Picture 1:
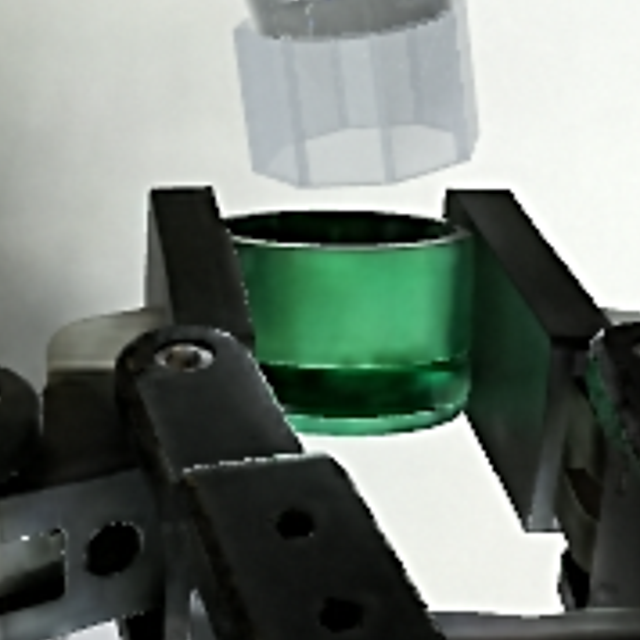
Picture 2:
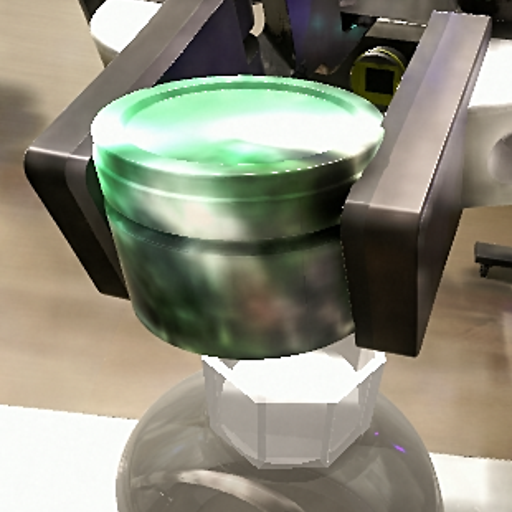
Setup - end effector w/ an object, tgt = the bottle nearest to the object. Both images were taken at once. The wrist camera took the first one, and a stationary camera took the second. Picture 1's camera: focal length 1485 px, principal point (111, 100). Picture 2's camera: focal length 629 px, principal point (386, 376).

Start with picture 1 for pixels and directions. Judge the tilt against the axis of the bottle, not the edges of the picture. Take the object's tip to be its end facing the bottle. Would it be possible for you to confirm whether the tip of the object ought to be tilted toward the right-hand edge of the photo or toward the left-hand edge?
It ought to be tilted toward the left-hand edge.
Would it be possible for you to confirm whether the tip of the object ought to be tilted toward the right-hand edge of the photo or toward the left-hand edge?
It ought to be tilted toward the left-hand edge.
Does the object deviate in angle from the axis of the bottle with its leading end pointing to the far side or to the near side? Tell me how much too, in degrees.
11 degrees to the far side
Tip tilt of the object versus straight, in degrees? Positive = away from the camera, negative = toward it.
+11°
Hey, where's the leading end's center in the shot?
(335, 226)
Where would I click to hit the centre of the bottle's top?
(366, 154)
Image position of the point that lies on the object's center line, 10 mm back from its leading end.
(334, 314)
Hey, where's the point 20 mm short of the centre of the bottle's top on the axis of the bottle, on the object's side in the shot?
(386, 322)
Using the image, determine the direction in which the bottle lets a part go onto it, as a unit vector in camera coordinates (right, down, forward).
[-0.15, -0.96, -0.22]
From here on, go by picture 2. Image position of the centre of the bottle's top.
(295, 330)
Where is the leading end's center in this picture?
(262, 282)
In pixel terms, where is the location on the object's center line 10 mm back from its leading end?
(254, 206)
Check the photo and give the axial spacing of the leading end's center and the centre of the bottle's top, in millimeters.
8.1
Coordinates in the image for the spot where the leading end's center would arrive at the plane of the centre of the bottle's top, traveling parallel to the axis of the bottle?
(262, 327)
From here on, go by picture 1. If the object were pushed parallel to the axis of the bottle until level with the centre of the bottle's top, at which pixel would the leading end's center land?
(326, 157)
